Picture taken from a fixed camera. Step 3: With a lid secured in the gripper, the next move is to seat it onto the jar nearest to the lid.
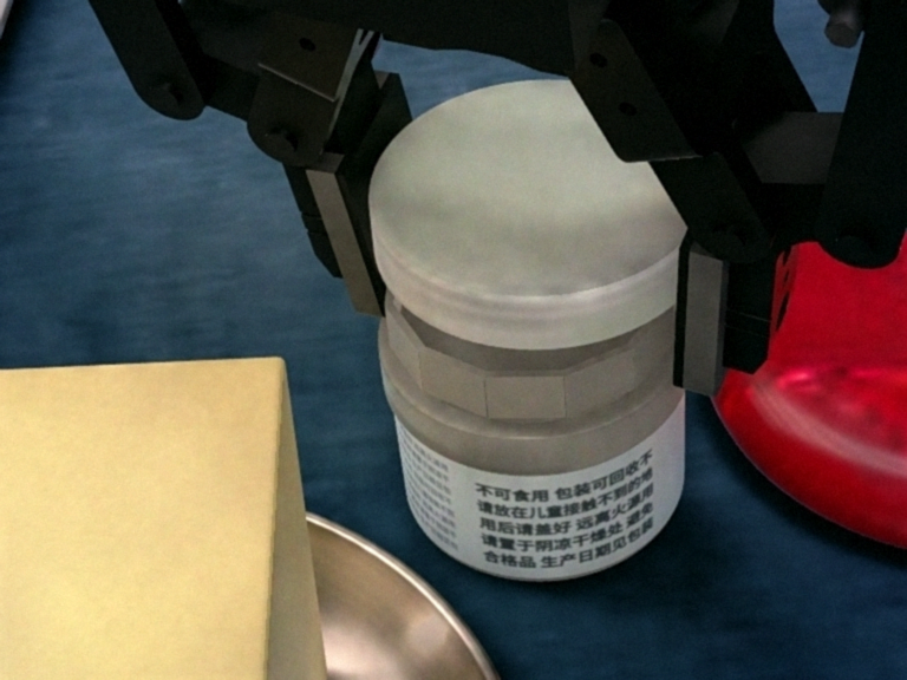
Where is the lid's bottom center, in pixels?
(542, 235)
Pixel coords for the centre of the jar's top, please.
(530, 277)
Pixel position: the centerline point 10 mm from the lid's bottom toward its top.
(539, 185)
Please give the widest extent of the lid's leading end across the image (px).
338
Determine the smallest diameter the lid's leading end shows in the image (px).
220
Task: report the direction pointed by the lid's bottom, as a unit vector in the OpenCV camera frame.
[0.06, 0.73, 0.68]
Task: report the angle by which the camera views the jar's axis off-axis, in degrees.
48
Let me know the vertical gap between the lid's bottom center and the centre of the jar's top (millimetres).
7.9
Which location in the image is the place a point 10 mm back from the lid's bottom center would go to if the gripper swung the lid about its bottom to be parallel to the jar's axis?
(539, 186)
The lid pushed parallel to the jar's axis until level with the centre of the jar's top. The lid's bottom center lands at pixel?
(545, 273)
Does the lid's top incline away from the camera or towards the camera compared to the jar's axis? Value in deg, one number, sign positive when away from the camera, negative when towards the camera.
0
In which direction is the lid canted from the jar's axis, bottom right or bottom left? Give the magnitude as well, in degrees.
1° left
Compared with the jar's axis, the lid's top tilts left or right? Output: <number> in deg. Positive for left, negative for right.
-1
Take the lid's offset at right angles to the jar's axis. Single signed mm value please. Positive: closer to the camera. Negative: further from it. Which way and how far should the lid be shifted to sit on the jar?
0.6
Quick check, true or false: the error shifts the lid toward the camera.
False
